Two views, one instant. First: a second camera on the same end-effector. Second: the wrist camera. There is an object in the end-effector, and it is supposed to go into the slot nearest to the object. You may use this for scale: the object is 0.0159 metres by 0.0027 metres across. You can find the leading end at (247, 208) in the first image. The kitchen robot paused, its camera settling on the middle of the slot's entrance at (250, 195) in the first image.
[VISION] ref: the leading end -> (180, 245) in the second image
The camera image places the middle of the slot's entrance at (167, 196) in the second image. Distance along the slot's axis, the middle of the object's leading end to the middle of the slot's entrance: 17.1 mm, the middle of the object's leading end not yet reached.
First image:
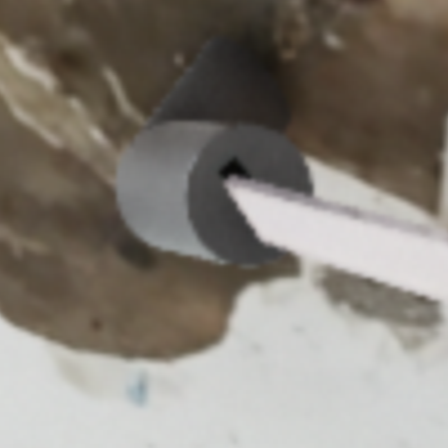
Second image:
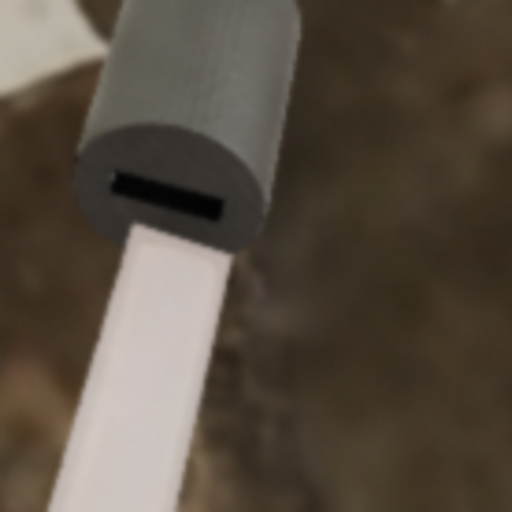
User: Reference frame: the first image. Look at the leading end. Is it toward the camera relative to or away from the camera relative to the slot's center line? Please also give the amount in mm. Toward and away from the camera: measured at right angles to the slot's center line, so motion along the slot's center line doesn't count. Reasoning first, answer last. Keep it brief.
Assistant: The first image: leading end at (247, 208), slot at (250, 195)
The second image: leading end at (180, 245), slot at (167, 196)
Let g be the gap along the axis, d the offset away from the first image's camera, and s the offset downward in the first image
s ≈ 2.9 mm
In the first image it looks -0.5 mm out along the axis: 0.4 g + 0.92 d - 0.01 s = -0.5
In the second image it looks 6.8 mm out along the axis: 0.71 g + 0.48 d - 0.52 s = 6.8
Solving: g = 17.1 mm, d = -7.9 mm
=> Toward, 7.9 mm
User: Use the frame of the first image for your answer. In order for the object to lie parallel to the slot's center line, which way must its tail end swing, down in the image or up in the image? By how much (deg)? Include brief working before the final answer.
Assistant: Leading end at (247, 208)
50 mm back along its center line: (341, 237)
If it were straight, that would be at (350, 222)
The difference has a component of 15.8 px down in the image
At about 5.22 px/mm, that's 15.8 / 5.22 = 3.0 mm
Its tail end leans asin(3.0 / 50) = 3° that way, so its leading end points up in the image
=> Up, 3°
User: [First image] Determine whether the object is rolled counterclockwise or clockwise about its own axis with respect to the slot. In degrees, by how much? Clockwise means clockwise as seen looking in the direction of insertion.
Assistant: Clockwise, 4°
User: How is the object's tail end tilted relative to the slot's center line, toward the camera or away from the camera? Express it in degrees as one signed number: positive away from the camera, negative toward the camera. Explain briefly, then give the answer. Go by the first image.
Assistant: If it were straight, the object would be seen about 23° from end-on
It's seen about 22° from end-on
Its tail end leans 23 - 22 = 1° toward the camera, so its leading end points away from the camera
=> -1
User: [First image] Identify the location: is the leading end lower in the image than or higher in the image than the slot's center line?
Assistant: Lower
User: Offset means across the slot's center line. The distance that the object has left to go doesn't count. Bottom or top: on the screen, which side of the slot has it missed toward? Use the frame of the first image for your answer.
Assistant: bottom
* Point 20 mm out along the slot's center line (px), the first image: (287, 200)
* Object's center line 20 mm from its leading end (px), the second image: (157, 334)
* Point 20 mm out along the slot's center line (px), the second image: (145, 283)
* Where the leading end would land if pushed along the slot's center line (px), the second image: (197, 171)
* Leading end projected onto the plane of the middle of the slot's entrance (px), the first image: (218, 204)
